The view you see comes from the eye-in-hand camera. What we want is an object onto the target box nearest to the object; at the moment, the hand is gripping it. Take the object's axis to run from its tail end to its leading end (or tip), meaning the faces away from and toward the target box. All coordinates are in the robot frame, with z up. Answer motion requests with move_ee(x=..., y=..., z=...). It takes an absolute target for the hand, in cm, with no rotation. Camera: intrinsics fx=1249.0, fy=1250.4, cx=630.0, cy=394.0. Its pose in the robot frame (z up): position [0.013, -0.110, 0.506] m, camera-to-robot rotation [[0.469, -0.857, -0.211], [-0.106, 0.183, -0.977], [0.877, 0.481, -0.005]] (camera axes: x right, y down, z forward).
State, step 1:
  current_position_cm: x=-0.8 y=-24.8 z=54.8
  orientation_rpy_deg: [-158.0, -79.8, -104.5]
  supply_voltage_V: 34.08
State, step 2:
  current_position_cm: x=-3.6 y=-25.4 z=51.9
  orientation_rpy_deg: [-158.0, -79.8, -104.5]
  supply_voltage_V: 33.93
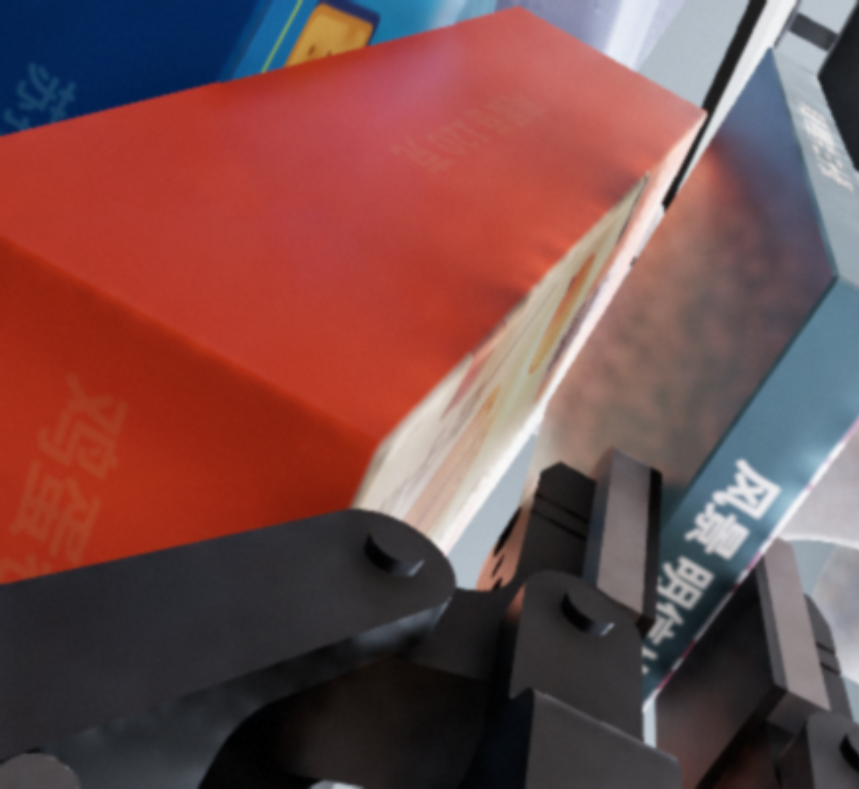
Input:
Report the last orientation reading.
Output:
[-158.0, -79.8, -104.5]
